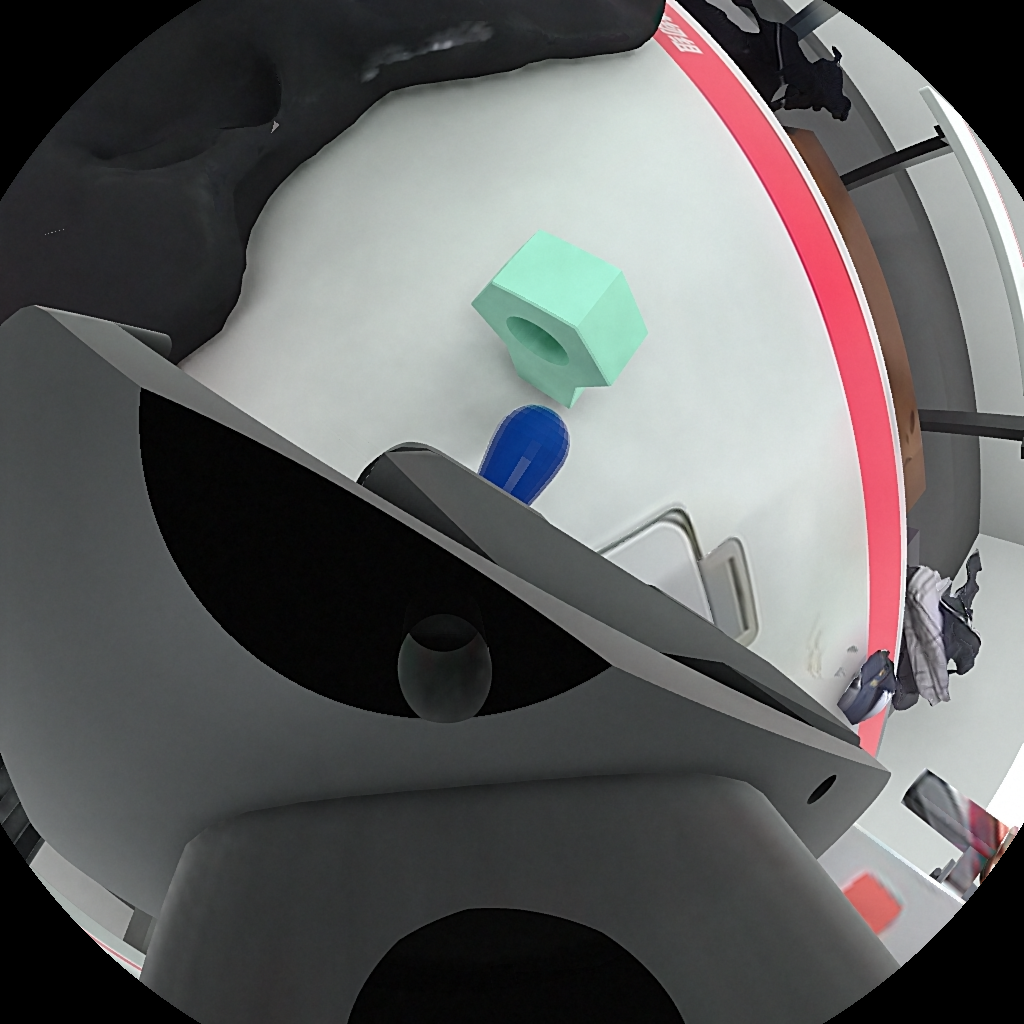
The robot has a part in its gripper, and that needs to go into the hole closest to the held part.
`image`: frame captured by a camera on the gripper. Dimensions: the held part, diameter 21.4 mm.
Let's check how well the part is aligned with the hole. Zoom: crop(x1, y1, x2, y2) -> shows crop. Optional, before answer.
crop(420, 240, 680, 500)
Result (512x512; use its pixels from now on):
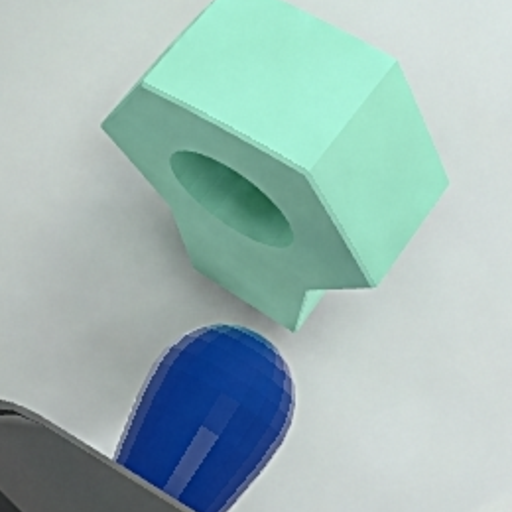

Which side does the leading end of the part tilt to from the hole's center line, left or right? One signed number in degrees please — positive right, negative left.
-5

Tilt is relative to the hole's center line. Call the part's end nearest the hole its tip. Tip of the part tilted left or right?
Left

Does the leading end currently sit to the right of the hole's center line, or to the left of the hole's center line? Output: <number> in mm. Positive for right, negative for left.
15

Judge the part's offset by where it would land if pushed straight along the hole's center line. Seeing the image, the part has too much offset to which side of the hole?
The right

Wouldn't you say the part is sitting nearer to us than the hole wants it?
Yes

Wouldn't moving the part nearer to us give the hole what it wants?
No

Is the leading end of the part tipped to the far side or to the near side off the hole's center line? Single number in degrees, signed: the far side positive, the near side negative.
1

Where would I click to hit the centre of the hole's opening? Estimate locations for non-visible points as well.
x=230, y=200

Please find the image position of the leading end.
x=258, y=336

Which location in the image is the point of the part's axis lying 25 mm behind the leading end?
x=168, y=485

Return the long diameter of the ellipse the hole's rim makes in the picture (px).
150 px

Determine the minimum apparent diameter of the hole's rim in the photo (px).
49 px

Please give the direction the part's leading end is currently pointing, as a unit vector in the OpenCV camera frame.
[0.51, -0.86, -0.03]

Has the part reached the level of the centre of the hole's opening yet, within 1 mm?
no

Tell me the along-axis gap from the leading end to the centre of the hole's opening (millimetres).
15 mm

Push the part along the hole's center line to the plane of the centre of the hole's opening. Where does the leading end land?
x=318, y=254

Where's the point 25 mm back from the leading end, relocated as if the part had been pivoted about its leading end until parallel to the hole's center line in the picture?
x=156, y=478
